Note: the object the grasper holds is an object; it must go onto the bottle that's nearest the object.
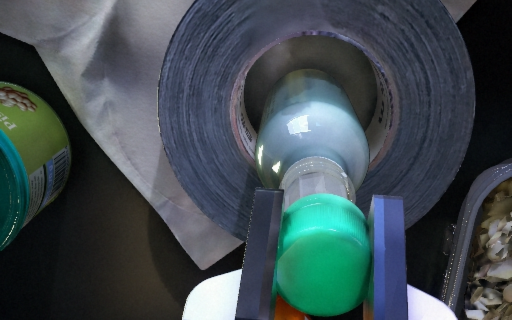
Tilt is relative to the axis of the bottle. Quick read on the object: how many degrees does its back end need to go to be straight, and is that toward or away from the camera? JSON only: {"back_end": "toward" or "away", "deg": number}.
{"back_end": "toward", "deg": 3}

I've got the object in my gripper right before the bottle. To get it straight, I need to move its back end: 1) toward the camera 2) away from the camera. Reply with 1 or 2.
1

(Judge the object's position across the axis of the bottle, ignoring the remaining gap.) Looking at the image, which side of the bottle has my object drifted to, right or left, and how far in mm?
Right, 0.8 mm

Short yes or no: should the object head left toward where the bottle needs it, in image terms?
Yes

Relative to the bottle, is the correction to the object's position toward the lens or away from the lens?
Away from the lens

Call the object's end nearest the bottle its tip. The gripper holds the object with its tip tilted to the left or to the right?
The tip is tilted to the right.

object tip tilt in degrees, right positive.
4
